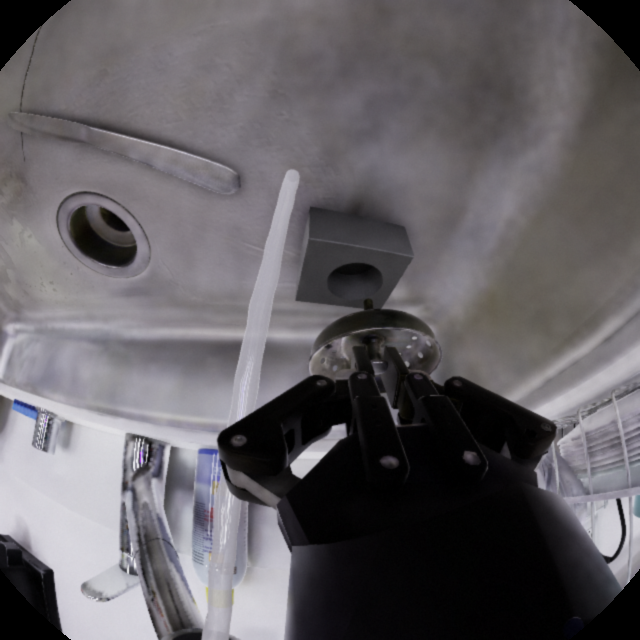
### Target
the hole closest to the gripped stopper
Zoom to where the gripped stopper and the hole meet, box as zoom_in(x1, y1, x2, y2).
zoom_in(280, 240, 500, 460)
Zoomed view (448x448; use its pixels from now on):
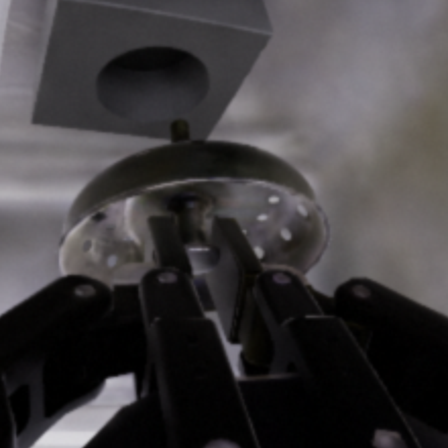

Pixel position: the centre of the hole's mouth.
[152, 86]

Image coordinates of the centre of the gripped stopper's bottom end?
[179, 124]

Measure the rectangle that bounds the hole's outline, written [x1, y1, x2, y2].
[95, 46, 210, 121]

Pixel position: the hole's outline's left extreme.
[95, 93]

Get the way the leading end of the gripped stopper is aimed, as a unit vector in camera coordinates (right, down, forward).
[0.01, -0.79, 0.61]

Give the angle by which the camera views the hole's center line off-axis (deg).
50°

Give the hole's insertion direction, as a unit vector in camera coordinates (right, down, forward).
[0.00, -0.84, 0.54]

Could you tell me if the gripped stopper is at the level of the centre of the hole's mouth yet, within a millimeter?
No

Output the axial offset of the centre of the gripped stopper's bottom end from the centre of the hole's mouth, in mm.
18.2 mm

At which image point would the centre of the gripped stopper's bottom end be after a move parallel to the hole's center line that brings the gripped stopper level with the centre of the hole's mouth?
[173, 82]

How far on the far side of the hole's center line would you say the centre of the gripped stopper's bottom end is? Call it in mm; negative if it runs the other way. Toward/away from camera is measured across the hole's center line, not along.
-0.9

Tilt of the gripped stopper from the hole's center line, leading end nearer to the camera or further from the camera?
Further

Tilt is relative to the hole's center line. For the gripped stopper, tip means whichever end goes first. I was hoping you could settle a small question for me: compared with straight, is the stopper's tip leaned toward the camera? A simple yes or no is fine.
No
